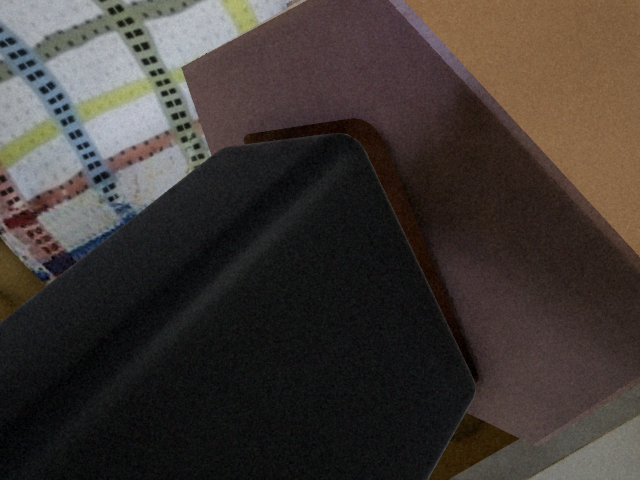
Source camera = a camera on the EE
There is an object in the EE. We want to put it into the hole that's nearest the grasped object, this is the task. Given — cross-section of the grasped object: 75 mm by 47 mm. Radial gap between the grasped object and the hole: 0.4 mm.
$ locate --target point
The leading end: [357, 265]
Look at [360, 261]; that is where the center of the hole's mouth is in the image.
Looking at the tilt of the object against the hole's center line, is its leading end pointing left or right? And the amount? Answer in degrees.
Left, 3°

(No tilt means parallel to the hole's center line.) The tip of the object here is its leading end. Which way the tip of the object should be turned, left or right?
It should be turned to the right.

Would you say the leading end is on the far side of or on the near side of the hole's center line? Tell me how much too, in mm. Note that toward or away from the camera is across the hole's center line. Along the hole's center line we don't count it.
Near side, 3.5 mm

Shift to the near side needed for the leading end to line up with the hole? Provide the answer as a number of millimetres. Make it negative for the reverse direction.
-3.5

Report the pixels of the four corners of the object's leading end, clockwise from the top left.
[230, 144], [361, 126], [481, 383], [354, 333]

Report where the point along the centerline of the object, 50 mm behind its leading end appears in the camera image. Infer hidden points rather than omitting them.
[206, 442]

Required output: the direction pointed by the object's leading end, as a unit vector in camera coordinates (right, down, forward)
[0.62, -0.66, 0.43]

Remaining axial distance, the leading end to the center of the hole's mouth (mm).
3.2 mm

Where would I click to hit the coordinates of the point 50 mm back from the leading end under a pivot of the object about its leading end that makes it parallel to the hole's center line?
[197, 434]

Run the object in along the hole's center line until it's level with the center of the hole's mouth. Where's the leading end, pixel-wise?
[365, 256]

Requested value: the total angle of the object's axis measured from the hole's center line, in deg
3°
